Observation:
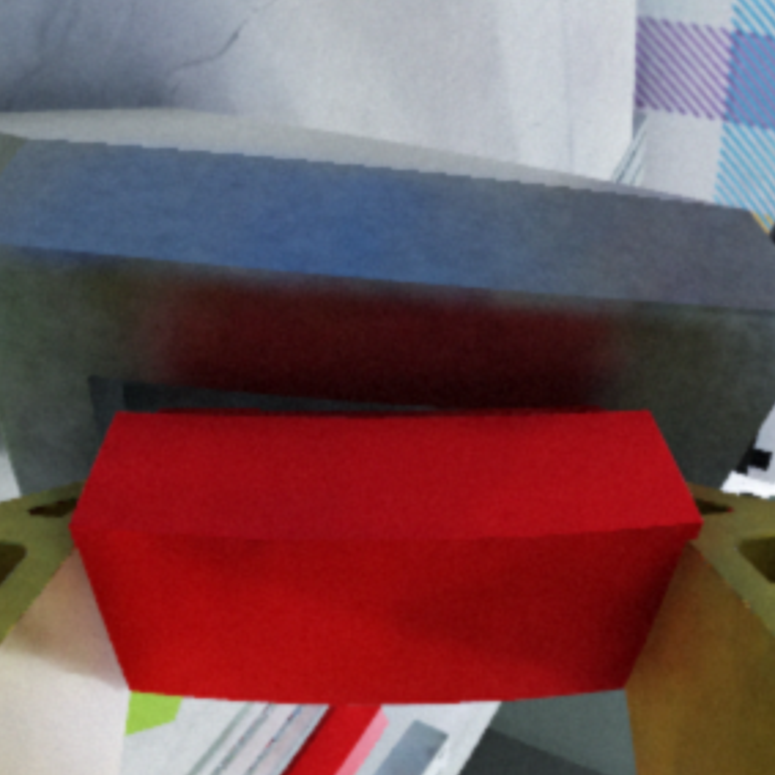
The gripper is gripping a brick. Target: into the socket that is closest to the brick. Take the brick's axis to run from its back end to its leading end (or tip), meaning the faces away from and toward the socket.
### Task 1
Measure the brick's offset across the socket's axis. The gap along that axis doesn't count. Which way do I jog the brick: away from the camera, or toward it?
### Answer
away
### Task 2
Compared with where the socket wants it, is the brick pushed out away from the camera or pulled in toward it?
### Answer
Pulled in
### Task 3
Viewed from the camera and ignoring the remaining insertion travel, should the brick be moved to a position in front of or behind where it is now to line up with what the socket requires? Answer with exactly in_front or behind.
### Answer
behind
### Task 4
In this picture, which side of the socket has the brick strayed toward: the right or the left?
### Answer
It has strayed toward the right.
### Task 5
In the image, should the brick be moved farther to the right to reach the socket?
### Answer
No
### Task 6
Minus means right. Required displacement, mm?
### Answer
6.9 mm
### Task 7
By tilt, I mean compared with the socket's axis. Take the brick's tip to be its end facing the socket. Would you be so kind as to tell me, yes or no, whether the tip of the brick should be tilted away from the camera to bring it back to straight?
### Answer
No
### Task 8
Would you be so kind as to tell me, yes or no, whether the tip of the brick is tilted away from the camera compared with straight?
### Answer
Yes
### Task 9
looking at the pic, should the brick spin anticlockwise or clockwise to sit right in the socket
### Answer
clockwise
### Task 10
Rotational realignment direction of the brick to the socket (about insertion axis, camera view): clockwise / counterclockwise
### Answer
clockwise
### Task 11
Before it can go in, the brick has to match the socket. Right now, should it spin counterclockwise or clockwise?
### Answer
clockwise
